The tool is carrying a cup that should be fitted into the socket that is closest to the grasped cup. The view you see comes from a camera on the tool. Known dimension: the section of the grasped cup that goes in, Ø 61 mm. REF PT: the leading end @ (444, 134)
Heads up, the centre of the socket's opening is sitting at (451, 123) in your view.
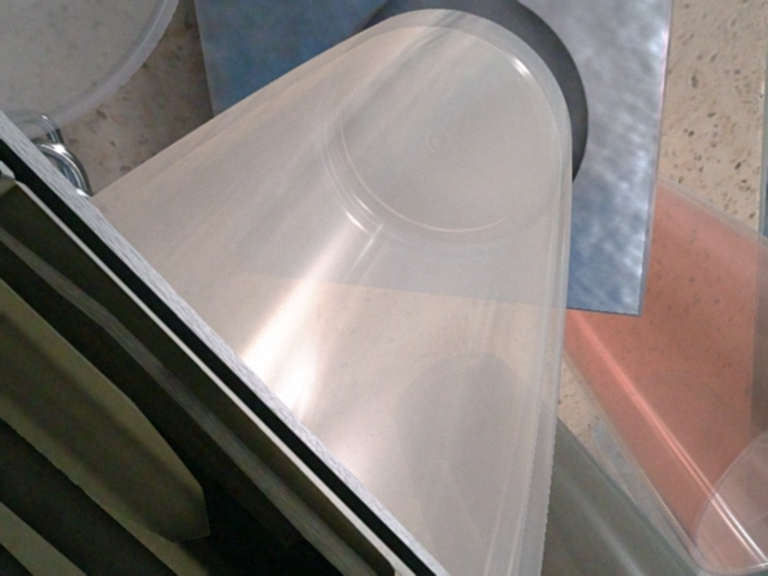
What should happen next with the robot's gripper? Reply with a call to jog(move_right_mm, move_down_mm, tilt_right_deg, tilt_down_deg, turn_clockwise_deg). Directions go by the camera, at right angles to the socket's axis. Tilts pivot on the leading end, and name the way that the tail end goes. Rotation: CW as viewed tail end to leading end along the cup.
jog(0.6, -1.4, -2, -6, 0)

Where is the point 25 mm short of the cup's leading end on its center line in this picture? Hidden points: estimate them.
(414, 184)

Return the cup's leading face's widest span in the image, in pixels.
253

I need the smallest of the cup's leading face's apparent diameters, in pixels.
226

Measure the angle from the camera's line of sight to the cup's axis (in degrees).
29

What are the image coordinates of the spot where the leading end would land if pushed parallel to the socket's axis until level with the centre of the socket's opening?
(449, 129)
